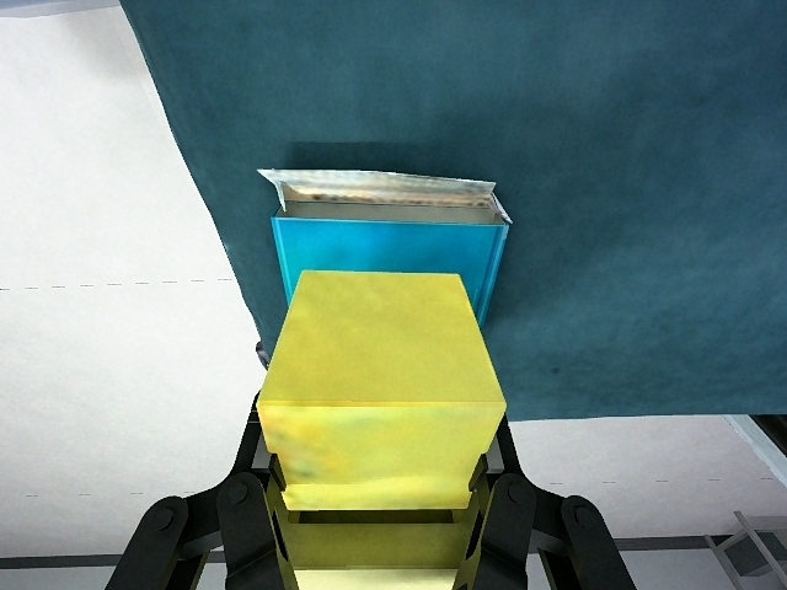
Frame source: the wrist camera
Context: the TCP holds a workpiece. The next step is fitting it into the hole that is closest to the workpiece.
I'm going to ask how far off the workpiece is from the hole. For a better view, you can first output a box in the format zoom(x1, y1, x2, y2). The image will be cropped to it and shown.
zoom(160, 190, 560, 590)
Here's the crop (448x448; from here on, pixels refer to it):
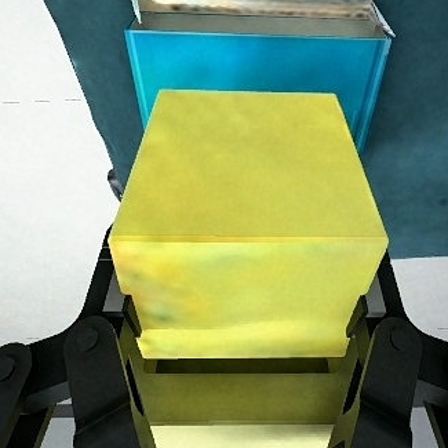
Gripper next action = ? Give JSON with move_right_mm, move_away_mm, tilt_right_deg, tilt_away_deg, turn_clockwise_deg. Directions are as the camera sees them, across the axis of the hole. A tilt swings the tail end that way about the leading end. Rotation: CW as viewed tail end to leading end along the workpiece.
{"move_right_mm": 0.2, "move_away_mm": -0.4, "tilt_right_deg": 0, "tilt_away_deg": -1, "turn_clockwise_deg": 1}
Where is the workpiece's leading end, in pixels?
(245, 270)
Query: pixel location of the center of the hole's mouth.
(245, 279)
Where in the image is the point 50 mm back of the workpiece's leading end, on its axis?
(248, 189)
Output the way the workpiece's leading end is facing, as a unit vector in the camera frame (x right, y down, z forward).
[-0.05, 0.81, 0.59]
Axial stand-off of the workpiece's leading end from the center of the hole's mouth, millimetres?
7.1 mm
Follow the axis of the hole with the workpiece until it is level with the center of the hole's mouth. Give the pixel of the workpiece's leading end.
(245, 278)
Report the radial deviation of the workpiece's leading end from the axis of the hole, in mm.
0.5 mm
